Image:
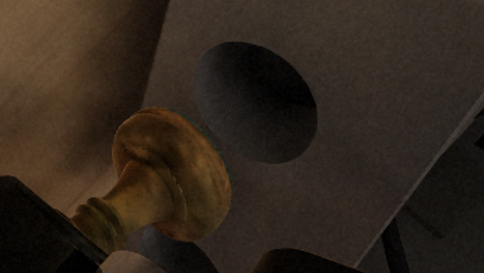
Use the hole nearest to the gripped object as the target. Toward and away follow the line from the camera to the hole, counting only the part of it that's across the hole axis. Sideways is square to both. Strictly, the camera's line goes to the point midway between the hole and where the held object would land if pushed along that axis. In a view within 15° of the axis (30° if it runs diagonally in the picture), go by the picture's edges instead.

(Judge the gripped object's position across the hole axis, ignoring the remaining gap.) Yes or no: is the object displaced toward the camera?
No
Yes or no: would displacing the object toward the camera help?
Yes
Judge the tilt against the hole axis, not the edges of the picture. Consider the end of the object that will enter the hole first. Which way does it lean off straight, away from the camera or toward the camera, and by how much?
Toward the camera, 5°
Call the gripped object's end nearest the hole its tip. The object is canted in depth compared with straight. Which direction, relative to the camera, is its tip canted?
Toward the camera
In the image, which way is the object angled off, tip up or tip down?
Tip down
